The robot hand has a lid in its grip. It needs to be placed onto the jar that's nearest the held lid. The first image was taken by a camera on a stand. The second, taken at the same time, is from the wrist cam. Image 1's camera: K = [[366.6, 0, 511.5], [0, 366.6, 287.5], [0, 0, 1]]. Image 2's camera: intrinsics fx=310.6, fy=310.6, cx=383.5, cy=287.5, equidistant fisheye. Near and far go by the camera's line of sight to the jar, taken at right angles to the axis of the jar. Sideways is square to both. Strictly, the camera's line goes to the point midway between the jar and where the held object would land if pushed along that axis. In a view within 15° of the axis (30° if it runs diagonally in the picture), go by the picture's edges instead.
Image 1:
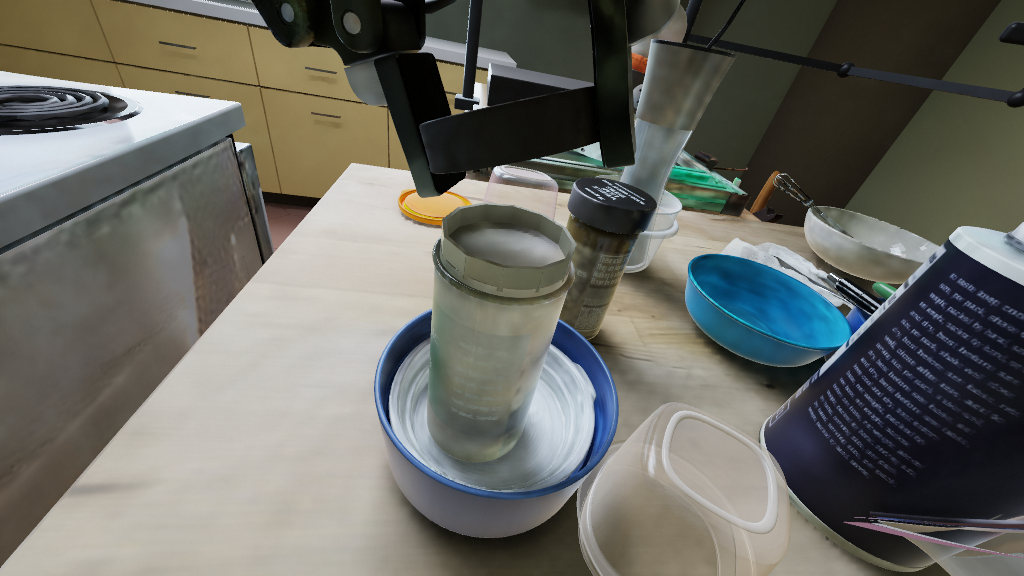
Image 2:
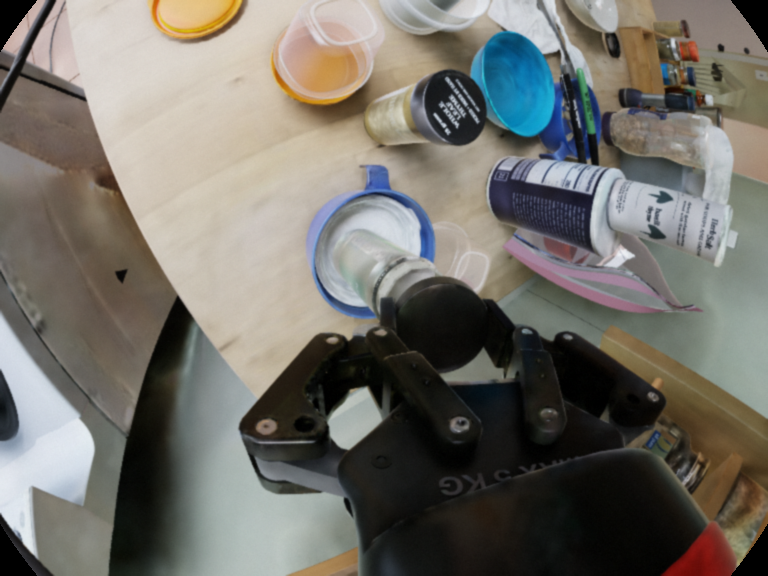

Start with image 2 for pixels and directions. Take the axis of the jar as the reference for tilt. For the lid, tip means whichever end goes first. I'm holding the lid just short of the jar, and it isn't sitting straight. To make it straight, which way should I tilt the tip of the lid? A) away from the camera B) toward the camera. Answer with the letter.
B

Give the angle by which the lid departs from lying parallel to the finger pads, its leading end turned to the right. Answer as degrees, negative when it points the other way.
-1

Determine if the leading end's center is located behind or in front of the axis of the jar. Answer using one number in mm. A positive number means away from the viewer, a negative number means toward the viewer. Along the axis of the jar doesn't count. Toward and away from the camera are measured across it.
0

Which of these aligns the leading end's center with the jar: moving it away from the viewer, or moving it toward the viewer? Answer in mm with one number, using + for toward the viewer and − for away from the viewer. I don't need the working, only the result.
0
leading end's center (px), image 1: (518, 153)
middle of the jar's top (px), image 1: (509, 231)
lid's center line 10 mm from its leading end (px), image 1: (511, 114)
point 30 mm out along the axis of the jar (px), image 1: (527, 135)
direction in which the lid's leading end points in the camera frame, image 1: [0.19, 0.89, 0.41]
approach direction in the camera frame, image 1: [-0.17, 0.80, 0.58]
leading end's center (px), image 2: (438, 322)
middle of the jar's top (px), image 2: (416, 300)
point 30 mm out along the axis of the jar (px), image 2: (446, 323)
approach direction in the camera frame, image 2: [-0.42, -0.36, 0.83]
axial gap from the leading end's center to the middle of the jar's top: 25 mm
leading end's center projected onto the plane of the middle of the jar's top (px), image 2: (414, 303)
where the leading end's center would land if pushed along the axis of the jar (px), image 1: (504, 231)
